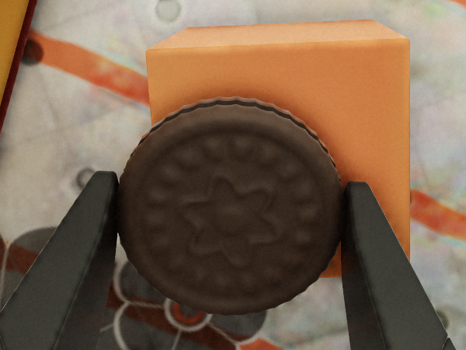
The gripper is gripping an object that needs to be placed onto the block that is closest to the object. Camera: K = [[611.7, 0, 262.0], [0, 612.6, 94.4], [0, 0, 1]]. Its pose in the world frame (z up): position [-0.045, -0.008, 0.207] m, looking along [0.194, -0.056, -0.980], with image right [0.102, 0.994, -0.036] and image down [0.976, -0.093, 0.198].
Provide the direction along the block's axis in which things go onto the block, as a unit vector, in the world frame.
[0.00, 0.00, -1.00]

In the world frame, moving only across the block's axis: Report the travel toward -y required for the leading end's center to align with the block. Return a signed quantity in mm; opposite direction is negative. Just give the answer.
-11.3

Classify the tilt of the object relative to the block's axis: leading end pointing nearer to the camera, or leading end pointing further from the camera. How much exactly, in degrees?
5 deg nearer

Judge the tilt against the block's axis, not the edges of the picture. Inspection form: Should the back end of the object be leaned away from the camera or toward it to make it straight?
The back end should be leaned 5° toward the camera.

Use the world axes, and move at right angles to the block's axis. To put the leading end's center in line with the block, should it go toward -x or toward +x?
-x

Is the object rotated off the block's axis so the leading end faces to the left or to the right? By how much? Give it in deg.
4 deg left

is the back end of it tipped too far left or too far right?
right

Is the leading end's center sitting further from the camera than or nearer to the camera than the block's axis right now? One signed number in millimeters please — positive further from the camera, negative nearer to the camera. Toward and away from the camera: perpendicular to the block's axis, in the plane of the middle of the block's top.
6.3

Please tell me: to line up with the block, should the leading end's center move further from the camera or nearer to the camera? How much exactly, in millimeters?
6.3 mm nearer

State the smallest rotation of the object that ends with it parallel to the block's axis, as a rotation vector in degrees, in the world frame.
[2, -6, 0]

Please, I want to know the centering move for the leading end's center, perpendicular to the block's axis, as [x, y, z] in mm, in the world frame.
[-3.8, 11.3, 0.0]

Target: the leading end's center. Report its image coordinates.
(231, 199)

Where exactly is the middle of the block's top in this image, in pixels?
(281, 166)

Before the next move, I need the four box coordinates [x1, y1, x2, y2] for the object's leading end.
[122, 94, 340, 293]

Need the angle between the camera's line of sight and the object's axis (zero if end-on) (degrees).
27

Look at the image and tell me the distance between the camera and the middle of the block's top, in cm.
14.2 cm

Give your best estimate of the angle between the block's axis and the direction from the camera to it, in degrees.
18

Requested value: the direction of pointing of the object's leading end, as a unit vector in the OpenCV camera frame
[-0.02, -0.29, 0.96]

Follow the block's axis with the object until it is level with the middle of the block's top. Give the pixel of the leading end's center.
(234, 186)
